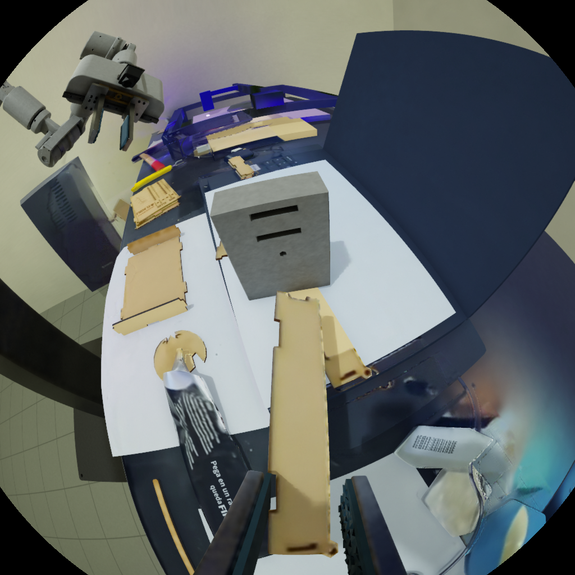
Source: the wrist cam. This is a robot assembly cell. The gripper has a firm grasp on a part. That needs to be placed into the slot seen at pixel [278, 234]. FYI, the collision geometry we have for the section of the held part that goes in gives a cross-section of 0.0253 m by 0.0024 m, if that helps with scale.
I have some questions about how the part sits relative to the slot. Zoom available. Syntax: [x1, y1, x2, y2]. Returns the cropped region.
[90, 170, 430, 510]
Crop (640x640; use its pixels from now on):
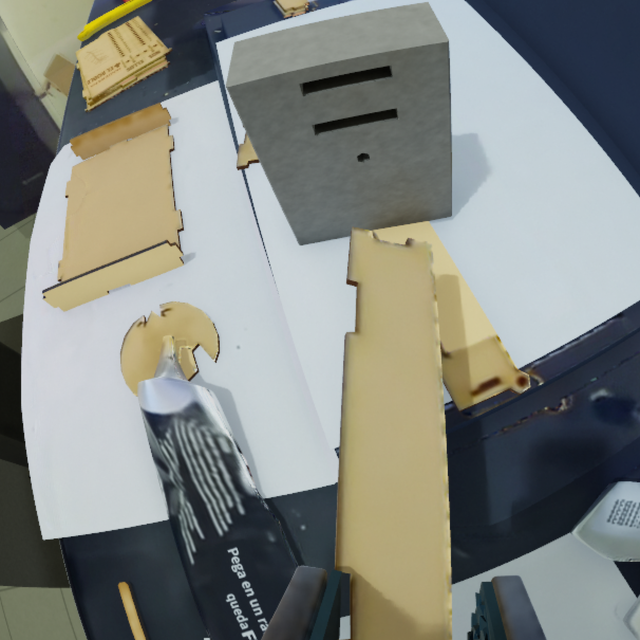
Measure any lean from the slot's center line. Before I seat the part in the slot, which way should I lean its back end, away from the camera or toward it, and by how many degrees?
Away from the camera, by 5 degrees.
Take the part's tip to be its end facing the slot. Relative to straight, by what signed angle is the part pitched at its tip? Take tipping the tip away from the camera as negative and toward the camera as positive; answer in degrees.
-5°
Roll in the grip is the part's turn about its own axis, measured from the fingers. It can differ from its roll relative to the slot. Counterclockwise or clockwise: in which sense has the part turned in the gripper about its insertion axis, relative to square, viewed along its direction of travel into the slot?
Clockwise
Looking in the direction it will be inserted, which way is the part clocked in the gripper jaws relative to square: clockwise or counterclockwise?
Clockwise
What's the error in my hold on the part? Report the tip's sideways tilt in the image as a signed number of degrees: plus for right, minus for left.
8°
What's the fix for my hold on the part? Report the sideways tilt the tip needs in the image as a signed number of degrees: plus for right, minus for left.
-8°
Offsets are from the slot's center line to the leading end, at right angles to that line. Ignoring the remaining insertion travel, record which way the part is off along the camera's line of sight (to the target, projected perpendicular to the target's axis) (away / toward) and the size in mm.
Away, 16.2 mm
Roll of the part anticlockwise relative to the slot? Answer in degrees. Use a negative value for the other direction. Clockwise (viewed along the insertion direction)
-23
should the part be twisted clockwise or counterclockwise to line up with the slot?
counterclockwise
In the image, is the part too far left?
No
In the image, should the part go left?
Yes
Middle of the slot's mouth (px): (355,122)
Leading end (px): (391,236)
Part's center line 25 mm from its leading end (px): (392,308)
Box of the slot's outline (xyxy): [311, 108, 398, 136]
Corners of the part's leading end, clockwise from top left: (352,226), (431,241), (429,246), (350,231)
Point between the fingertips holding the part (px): (405,611)
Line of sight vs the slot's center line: 40 degrees
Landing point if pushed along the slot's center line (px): (375,154)
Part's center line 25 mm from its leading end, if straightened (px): (406,311)
